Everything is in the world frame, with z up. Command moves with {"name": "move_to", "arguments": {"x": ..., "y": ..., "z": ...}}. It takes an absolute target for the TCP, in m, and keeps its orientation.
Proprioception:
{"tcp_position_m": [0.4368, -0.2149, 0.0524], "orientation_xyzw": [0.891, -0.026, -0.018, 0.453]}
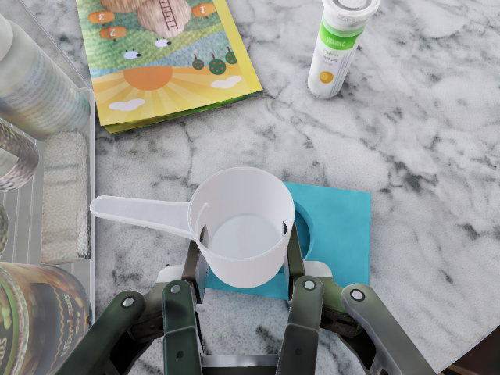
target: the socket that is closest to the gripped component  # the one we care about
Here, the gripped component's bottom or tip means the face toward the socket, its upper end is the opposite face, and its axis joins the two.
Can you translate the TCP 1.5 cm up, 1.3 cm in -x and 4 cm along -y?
{"name": "move_to", "arguments": {"x": 0.4238, "y": -0.2549, "z": 0.0674}}
